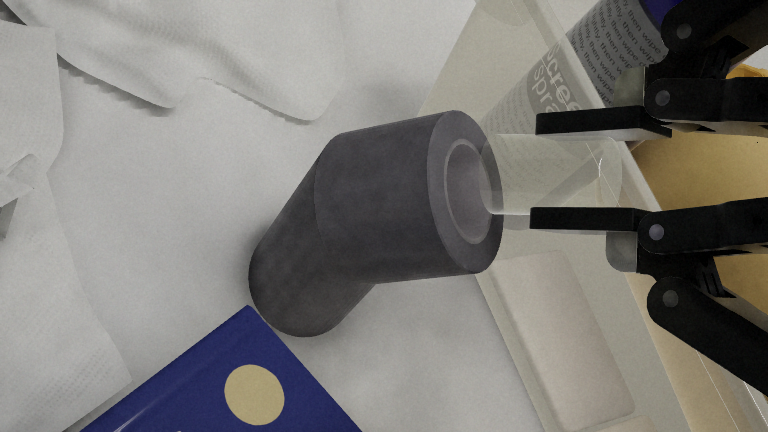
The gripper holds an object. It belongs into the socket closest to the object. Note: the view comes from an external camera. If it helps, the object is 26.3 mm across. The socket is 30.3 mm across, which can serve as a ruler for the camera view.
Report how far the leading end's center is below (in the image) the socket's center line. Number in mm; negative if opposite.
-4.2
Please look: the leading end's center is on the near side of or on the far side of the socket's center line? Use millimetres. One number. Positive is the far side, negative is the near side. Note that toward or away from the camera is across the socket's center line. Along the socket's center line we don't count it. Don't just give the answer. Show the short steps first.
Leading end at (495,174), socket at (469,191)
Gap along the axis ≈ 3.4 mm
Pushed straight in, it lands at (486,175)
Its miss has a component of 19.2 px to the far side
Scale that way ≈ 1.32 px/mm
Offset = 19.2 / 1.32 = 14.5 mm
Answer: +14.5
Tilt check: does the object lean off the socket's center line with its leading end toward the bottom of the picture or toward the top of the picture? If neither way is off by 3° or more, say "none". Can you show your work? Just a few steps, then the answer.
Leading end at (495,174)
30 mm back along its center line: (583,174)
If it were straight, that would be at (582,159)
The difference has a component of 15.0 px toward the bottom of the picture
At about 3.2 px/mm, that's 15.0 / 3.2 = 4.7 mm
Its back end leans asin(4.7 / 30) = 9° that way, so its leading end points toward the top of the picture
Answer: up
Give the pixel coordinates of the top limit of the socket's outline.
(461,143)
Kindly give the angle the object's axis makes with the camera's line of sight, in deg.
66
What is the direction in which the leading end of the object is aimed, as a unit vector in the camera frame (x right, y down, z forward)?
[-0.86, -0.03, 0.51]
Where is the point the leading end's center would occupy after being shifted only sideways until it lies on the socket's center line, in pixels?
(478,189)
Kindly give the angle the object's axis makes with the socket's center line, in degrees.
9
